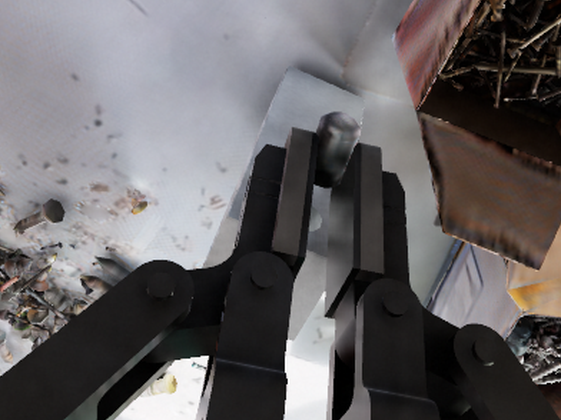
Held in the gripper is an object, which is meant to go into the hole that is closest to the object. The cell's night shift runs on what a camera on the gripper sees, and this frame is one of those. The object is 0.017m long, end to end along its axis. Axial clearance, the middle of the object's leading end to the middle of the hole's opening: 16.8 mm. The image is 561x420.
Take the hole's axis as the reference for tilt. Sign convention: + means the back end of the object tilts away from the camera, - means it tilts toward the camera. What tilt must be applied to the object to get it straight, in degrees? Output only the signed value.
+6
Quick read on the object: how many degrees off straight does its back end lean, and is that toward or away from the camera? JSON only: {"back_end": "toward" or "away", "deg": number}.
{"back_end": "toward", "deg": 6}
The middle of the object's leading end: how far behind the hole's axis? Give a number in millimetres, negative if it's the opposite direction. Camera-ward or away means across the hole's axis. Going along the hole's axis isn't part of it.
-2.8
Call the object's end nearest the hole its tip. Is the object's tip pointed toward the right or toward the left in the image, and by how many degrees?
Toward the right, 6°
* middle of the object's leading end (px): [322, 173]
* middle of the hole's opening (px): [300, 214]
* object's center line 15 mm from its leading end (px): [339, 128]
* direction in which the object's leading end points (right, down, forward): [-0.24, 0.76, 0.60]
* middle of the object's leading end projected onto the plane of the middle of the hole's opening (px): [297, 220]
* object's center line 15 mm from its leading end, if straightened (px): [347, 127]
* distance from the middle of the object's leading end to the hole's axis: 2.8 mm
